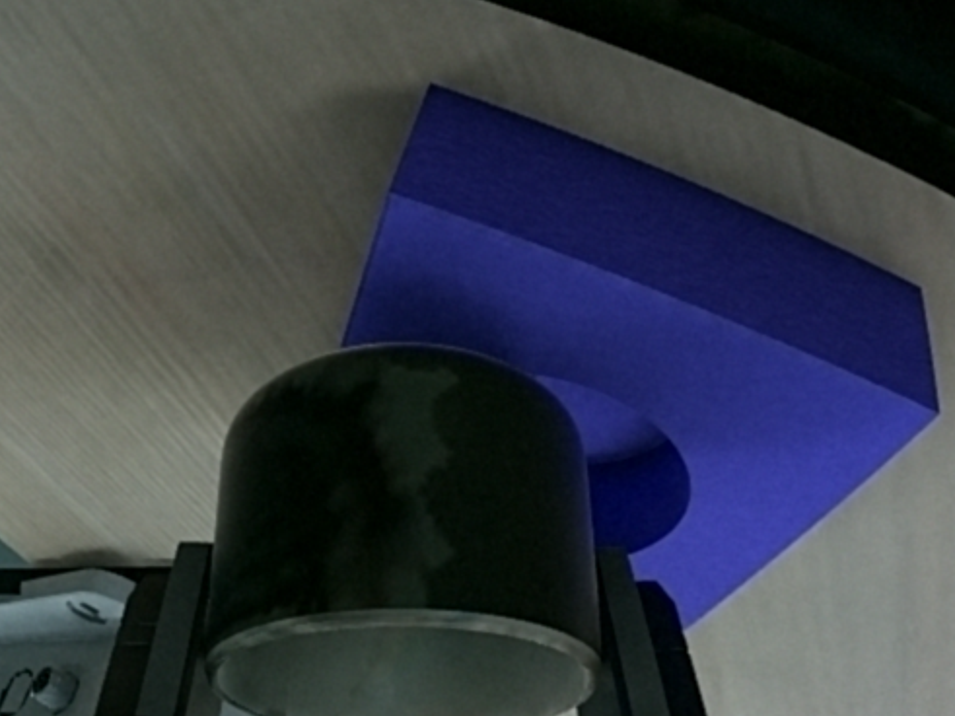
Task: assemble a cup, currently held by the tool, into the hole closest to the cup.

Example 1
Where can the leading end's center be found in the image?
(403, 431)
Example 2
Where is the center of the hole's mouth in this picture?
(531, 479)
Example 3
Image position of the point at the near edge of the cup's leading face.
(417, 333)
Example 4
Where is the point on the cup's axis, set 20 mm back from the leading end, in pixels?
(403, 542)
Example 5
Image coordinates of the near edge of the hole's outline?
(565, 379)
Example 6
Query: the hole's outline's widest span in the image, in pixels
319
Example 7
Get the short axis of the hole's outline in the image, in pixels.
182
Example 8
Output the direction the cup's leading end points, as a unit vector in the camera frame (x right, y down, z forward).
[0.04, -0.86, 0.51]
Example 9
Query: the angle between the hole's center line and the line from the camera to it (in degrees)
55.5
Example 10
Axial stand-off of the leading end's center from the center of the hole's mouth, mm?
14 mm
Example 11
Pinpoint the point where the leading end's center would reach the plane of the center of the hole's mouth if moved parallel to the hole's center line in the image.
(423, 365)
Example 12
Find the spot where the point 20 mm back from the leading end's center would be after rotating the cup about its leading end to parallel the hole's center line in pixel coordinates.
(372, 534)
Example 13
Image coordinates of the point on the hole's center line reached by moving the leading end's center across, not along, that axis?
(518, 542)
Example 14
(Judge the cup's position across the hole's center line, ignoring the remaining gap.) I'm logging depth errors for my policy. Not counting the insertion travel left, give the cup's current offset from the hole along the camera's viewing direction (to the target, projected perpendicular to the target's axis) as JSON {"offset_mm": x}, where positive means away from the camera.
{"offset_mm": -25}
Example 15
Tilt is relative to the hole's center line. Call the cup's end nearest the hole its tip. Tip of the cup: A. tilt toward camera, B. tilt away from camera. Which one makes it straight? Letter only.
B
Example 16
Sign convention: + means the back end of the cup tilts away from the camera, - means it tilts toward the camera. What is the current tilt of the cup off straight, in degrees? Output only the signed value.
+3.3
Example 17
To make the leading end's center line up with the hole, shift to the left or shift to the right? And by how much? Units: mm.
24 mm right
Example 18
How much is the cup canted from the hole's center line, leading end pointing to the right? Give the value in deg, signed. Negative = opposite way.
-13.9
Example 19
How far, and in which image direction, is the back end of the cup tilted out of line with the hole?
13.9° to the right
